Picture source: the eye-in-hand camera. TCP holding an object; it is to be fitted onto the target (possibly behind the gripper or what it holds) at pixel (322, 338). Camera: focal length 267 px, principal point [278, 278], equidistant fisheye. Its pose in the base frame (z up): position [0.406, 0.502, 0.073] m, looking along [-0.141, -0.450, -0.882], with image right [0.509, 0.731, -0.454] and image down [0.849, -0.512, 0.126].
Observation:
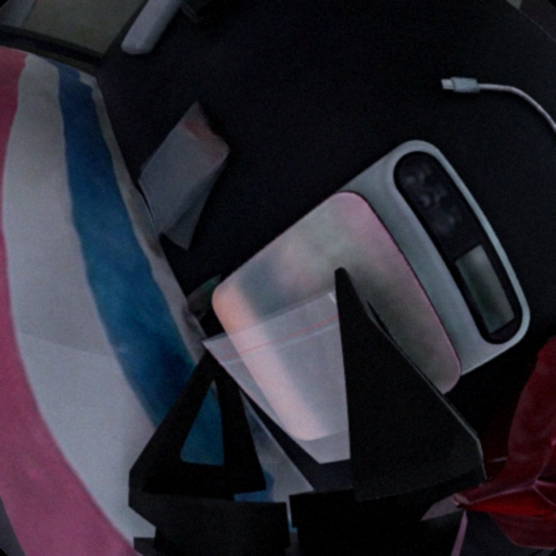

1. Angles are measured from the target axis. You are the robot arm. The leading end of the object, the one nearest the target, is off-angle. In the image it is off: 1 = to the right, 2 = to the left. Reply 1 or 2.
2

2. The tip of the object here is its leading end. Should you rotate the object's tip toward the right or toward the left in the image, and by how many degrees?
Toward the right, 10°

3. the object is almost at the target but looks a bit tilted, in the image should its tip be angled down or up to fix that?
its tip should be angled down.

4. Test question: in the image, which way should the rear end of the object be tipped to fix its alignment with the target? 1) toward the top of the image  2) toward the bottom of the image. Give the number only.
1

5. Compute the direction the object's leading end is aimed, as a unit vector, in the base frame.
[-0.28, -0.01, -0.96]

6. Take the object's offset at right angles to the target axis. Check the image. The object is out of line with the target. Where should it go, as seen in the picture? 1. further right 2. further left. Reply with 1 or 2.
2

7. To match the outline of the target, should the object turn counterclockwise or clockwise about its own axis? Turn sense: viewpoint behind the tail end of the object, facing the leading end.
counterclockwise

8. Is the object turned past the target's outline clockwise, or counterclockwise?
clockwise

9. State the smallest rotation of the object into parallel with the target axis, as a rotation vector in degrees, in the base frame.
[0, -16, 0]

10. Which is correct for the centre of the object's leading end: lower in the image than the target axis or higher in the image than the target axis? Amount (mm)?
20.7 mm lower

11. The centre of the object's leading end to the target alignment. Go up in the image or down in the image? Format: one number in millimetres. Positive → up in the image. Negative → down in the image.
20.7

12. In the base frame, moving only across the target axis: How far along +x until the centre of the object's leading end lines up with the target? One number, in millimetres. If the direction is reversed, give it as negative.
-24.3
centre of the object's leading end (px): [327, 397]
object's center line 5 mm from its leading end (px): [326, 404]
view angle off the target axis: 27°
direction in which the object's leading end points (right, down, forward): [0.29, -0.35, 0.89]
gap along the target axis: 26.8 mm
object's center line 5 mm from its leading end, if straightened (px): [324, 402]
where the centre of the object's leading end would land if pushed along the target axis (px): [341, 374]
